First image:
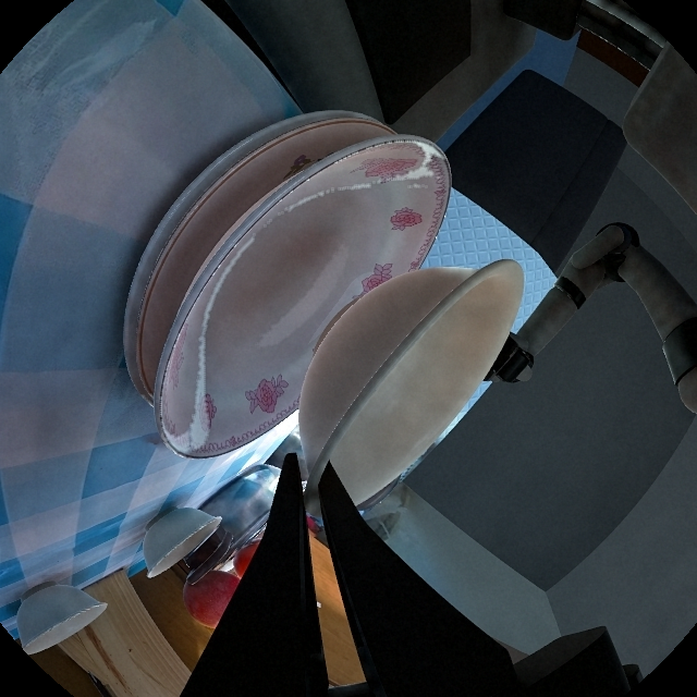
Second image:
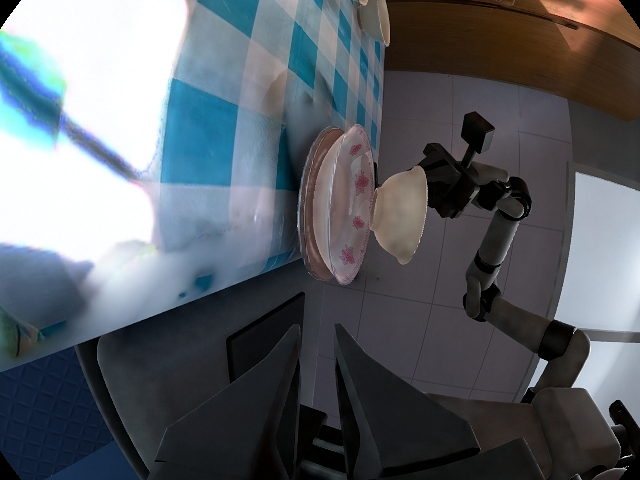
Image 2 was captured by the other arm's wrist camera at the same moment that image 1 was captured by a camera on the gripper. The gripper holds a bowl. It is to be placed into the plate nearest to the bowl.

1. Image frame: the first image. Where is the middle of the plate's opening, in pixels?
[331, 325]

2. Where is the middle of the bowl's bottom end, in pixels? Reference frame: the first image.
[357, 342]

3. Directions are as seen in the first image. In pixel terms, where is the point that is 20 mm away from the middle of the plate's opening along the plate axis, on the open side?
[363, 353]

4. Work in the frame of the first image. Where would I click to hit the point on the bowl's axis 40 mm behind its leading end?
[430, 401]

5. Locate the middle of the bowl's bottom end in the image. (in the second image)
[373, 208]

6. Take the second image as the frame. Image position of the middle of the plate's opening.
[357, 204]

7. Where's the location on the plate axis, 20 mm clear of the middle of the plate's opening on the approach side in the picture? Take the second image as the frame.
[375, 206]

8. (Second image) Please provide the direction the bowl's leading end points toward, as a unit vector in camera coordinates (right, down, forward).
[-0.99, -0.15, 0.05]

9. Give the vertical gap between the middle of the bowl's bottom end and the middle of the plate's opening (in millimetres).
16.6 mm

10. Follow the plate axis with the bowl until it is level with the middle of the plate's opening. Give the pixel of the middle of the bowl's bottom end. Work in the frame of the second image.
[359, 207]

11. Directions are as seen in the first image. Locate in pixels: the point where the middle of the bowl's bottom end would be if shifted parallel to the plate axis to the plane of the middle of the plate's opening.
[329, 317]

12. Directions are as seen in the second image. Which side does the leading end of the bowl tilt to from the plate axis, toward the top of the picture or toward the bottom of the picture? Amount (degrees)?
up, 3°

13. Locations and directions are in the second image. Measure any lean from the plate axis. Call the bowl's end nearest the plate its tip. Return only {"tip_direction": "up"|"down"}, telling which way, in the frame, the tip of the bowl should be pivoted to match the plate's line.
{"tip_direction": "down"}

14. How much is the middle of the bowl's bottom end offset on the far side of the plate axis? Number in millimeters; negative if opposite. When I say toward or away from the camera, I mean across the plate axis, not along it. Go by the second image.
9.4

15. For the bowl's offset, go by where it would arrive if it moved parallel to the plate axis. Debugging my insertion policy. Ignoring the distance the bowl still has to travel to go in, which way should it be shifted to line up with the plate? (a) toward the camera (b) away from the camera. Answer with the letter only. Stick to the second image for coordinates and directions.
a

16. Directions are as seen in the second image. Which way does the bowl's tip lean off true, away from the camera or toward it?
Toward

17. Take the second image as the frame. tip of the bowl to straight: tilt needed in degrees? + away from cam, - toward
+19°
